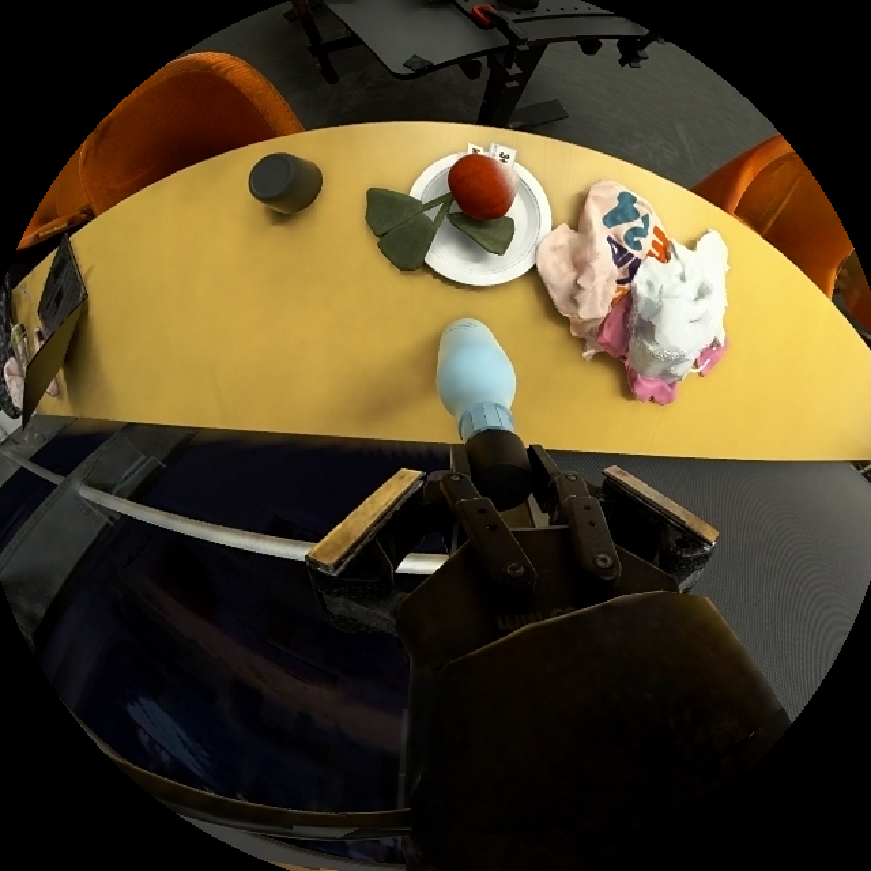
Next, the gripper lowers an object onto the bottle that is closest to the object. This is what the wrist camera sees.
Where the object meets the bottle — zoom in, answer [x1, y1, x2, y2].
[420, 380, 560, 520]
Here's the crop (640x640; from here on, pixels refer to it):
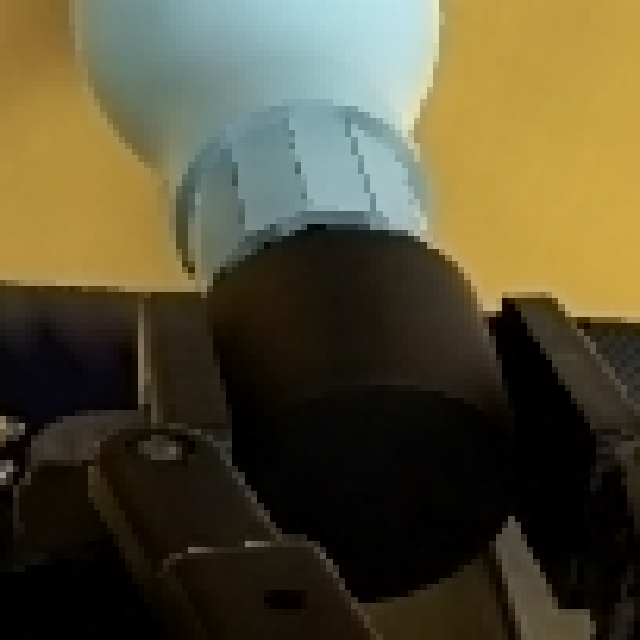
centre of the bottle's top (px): [326, 319]
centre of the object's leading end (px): [334, 347]
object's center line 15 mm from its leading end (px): [351, 431]
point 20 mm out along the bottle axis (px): [349, 416]
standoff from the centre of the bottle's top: 3.7 mm
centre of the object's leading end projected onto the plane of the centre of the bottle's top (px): [330, 330]
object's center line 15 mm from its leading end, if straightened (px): [351, 421]
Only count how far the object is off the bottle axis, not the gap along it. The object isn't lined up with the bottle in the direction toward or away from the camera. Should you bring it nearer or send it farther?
Nearer
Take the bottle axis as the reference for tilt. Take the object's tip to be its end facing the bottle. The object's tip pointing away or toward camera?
toward
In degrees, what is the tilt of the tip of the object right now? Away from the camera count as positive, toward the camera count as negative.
-6°
